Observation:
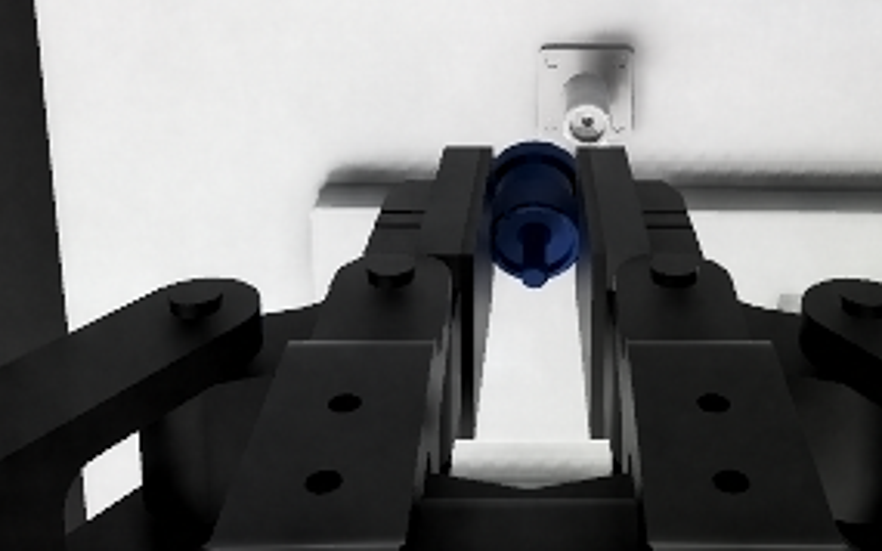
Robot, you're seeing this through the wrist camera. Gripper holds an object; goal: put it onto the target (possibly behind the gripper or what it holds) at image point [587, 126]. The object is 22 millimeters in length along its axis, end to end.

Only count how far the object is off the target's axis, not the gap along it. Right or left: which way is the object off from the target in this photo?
It's off to the left.
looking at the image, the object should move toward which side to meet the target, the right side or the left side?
the right side
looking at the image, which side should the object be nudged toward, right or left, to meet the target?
right
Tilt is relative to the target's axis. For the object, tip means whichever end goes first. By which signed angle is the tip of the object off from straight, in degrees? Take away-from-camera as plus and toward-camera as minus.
-9.5°
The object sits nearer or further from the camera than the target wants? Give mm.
Nearer, 3.3 mm.
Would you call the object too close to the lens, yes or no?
Yes
